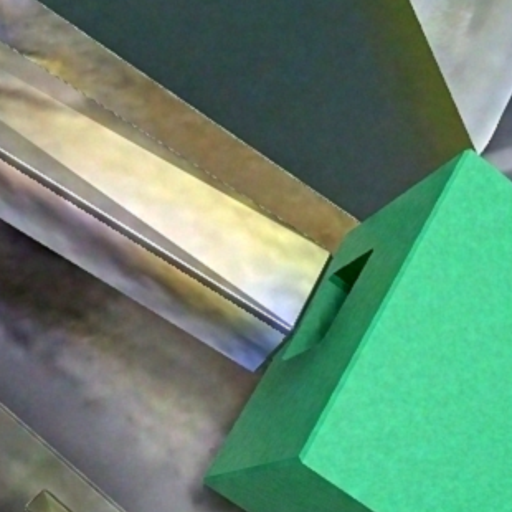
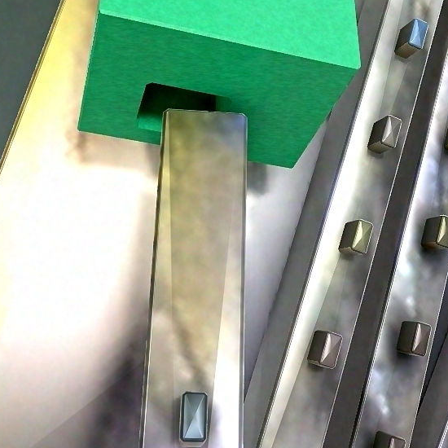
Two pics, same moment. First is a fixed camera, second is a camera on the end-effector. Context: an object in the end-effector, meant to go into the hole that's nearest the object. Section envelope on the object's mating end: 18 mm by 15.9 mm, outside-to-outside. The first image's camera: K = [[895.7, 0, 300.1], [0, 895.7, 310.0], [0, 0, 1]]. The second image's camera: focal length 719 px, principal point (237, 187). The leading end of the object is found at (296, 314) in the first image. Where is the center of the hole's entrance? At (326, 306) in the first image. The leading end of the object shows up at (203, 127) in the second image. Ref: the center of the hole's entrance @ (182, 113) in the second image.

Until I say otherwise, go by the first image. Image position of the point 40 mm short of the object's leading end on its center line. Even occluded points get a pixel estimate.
(75, 176)
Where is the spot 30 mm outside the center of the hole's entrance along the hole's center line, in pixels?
(173, 195)
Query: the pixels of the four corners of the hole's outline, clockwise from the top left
(330, 274), (375, 246), (321, 342), (279, 363)
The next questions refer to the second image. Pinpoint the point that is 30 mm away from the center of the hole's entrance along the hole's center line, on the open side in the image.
(174, 231)
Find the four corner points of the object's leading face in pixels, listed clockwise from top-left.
(163, 105), (248, 111), (240, 147), (163, 142)
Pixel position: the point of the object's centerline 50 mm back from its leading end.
(194, 352)
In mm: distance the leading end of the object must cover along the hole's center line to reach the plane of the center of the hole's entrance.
3.7 mm
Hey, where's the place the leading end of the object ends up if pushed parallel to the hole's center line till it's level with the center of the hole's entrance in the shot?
(204, 114)
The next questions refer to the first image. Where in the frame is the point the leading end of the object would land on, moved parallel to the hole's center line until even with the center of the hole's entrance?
(315, 328)
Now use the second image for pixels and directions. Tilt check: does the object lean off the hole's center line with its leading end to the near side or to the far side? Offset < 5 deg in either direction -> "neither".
near side
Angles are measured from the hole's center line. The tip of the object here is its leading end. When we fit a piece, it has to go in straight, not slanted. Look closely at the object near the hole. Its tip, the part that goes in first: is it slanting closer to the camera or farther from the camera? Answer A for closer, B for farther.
A
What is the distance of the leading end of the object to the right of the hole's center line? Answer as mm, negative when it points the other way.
5.0
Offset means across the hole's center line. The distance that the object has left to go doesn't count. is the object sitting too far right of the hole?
yes
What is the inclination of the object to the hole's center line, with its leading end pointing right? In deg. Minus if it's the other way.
0
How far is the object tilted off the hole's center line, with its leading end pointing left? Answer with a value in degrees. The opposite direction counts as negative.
0
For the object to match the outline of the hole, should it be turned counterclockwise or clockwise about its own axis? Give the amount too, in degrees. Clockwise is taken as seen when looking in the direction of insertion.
clockwise, 11 deg
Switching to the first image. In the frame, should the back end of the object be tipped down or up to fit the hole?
up
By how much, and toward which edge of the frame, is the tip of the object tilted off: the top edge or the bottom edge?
4° toward the top edge
